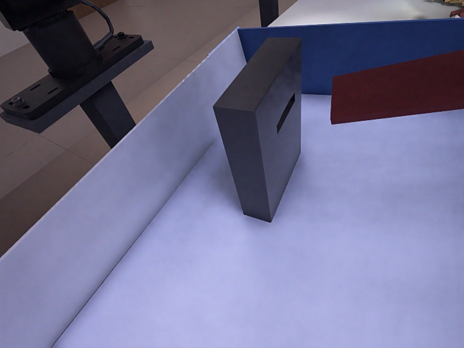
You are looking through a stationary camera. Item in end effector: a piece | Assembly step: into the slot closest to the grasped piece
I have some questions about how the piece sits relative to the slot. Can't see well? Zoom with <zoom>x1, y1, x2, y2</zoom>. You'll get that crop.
<zoom>204, 0, 464, 260</zoom>
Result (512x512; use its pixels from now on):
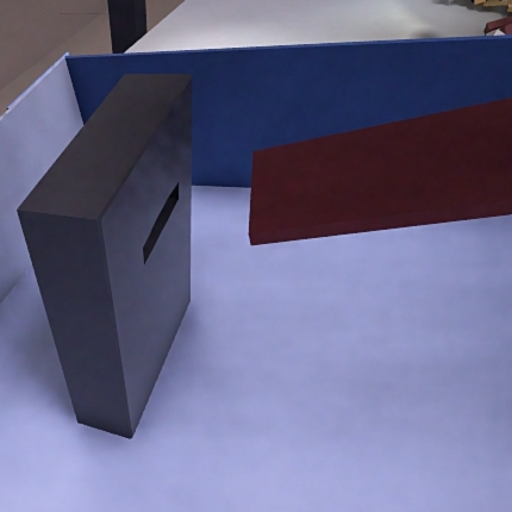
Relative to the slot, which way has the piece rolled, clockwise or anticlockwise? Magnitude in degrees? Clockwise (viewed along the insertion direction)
anticlockwise, 10 deg
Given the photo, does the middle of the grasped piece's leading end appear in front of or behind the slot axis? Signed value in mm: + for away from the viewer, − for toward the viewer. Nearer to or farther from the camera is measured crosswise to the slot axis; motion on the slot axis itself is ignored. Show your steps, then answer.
Leading end at (251, 196), slot at (162, 220)
Gap along the axis ≈ 21.7 mm
Pushed straight in, it lands at (162, 187)
Its miss has a component of 4.9 px toward the viewer
Scale that way ≈ 1.08 px/mm
Offset = 4.9 / 1.08 = 4.5 mm
So: -4.5
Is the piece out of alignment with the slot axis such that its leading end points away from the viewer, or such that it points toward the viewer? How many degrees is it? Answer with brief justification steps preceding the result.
If it were straight, the piece would be seen about 83° from end-on
It's seen about 83° from end-on
Its tail end leans 83 - 83 = 0°
So: 0 deg
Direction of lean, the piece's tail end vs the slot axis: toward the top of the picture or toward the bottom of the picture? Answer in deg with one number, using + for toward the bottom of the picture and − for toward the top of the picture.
-15
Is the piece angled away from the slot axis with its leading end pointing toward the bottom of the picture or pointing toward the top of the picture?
down
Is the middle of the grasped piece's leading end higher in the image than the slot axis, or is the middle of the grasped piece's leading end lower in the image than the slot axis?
higher
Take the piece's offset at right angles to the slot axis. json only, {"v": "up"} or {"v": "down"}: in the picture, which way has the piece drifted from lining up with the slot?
{"v": "up"}
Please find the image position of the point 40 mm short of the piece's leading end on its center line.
(466, 159)
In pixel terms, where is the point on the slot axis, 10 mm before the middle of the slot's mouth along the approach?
(199, 224)
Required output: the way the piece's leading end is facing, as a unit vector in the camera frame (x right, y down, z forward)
[-0.88, 0.04, 0.48]
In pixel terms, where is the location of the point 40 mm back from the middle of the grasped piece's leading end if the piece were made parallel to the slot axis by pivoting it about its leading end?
(457, 215)
